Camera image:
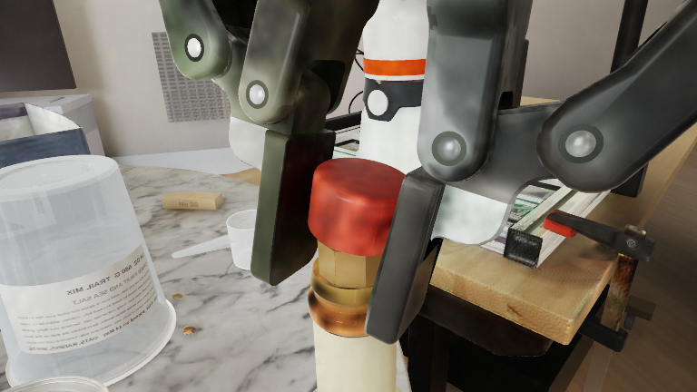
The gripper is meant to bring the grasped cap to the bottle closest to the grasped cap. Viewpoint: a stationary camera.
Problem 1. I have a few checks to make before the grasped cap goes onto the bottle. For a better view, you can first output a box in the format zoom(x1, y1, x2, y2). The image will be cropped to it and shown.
zoom(270, 150, 440, 320)
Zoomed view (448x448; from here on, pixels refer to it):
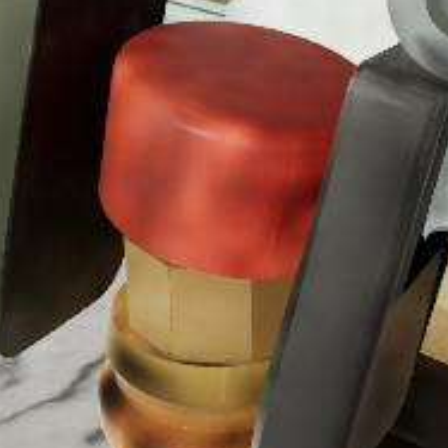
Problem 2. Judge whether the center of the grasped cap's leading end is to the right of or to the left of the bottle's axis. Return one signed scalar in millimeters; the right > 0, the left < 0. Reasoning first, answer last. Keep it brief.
Bottom at (227, 203), bottle at (221, 223)
Gap along the axis ≈ 4.7 mm
Pushed straight on, it lands at (228, 247)
Its miss has a component of 6.1 px to the right
Scale that way ≈ 10.28 px/mm
Offset = 6.1 / 10.28 = 0.6 mm
Final answer: 0.6
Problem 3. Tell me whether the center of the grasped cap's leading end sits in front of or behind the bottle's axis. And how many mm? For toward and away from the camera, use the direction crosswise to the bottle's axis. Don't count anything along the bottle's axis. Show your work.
Bottom at (227, 203), bottle at (221, 223)
Gap along the axis ≈ 4.7 mm
Pushed straight on, it lands at (228, 247)
Its miss has a component of 24.6 px toward the viewer
Scale that way ≈ 4.9 px/mm
Offset = 24.6 / 4.9 = 5.0 mm
Final answer: In front, 5.0 mm
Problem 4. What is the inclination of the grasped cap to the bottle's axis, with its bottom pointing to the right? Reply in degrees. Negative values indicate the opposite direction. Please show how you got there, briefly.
Bottom at (227, 203)
10 mm back along its center line: (247, 109)
If it were straight, that would be at (225, 104)
The difference has a component of 21.4 px to the right
At about 11.14 px/mm, that's 21.4 / 11.14 = 1.9 mm
Its top leans asin(1.9 / 10) = 11° that way, so its bottom points to the left
Final answer: -11
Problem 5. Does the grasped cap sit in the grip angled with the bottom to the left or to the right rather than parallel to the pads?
Left
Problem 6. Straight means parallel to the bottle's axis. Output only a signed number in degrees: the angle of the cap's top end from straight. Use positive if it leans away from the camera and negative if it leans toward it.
-4
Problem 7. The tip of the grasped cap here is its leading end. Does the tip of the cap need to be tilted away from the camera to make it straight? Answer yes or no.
no
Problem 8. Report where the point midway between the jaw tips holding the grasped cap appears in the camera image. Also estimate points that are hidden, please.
(172, 370)
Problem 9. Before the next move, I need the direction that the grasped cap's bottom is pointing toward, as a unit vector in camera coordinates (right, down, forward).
[-0.17, 0.88, 0.44]
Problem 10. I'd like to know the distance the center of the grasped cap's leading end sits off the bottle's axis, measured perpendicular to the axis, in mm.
5.1 mm
